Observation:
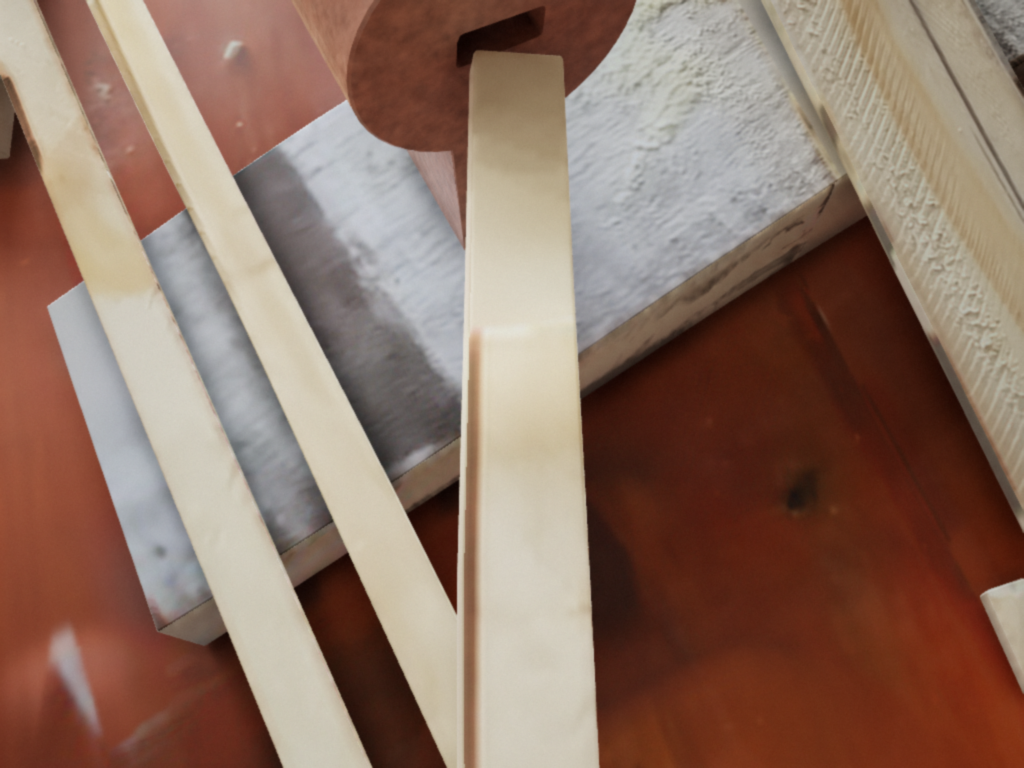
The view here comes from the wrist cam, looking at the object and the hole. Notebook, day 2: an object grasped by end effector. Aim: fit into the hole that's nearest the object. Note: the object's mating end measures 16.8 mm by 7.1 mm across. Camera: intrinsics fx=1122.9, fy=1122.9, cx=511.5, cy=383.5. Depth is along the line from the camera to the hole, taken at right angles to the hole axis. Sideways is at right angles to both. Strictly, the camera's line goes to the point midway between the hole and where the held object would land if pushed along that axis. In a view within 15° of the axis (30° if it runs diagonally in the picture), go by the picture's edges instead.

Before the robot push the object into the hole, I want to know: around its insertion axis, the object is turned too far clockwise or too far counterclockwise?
Too far clockwise

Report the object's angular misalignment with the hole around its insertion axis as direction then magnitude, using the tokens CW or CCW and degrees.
CW 6

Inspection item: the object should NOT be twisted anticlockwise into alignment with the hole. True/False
False

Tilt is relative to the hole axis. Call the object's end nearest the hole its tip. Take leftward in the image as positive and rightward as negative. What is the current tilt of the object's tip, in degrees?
-24°

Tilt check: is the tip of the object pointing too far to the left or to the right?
right

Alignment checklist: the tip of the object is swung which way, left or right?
right

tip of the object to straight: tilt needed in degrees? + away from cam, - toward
-12°

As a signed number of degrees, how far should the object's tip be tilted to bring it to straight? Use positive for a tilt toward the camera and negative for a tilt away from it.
+12°
